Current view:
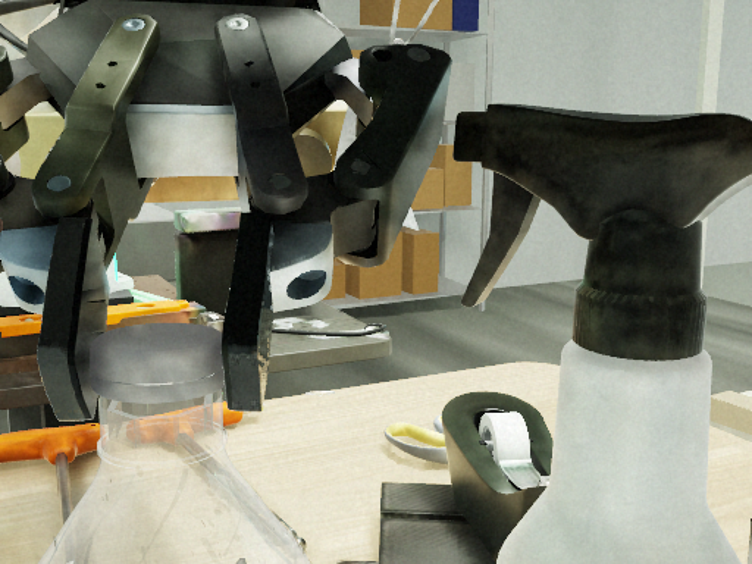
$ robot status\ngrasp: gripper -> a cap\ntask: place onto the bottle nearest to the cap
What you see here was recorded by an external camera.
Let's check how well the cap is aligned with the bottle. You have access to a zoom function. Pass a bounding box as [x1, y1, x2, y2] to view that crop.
[60, 300, 250, 490]
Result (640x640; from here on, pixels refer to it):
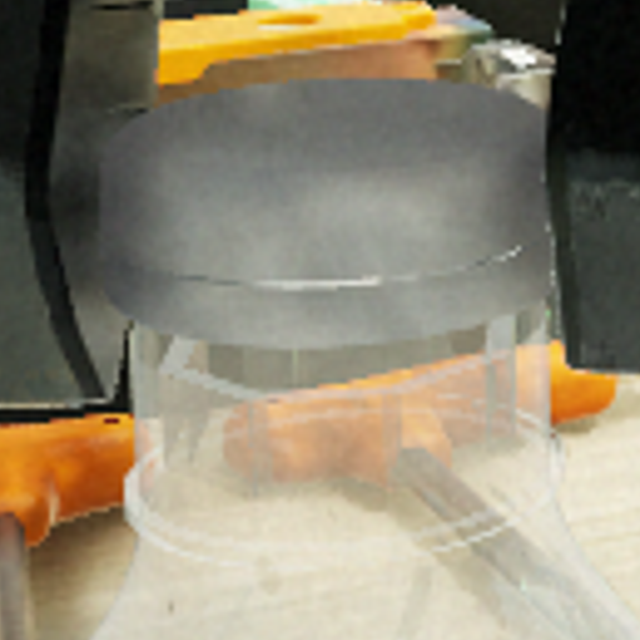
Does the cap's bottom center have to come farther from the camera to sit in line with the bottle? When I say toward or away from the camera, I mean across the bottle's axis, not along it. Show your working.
Bottom at x=341, y=278, bottle at x=341, y=340
Gap along the axis ≈ 4.3 mm
Pushed straight on, it lands at x=345, y=348
Its miss has a component of 8.3 px closer to the camera
Scale that way ≈ 5.39 px/mm
Offset = 8.3 / 5.39 = 1.5 mm
So: yes
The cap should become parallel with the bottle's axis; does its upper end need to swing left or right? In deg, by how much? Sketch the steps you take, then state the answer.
Bottom at x=341, y=278
10 mm back along its center line: x=336, y=113
If it were straight, that would be at x=333, y=114
The difference has a component of 2.7 px right
At about 17.86 px/mm, that's 2.7 / 17.86 = 0.2 mm
Its upper end leans asin(0.2 / 10) = 1° that way, so its bottom points left
So: 1 degree left
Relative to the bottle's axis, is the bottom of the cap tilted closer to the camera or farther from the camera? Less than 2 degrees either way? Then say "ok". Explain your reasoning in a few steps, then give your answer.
If it were straight, the cap would be seen about 73° from end-on
It's seen about 73° from end-on
Its upper end leans 73 - 73 = 0°
So: ok
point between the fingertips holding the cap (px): x=323, y=311
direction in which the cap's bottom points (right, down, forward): [-0.01, 0.98, 0.18]
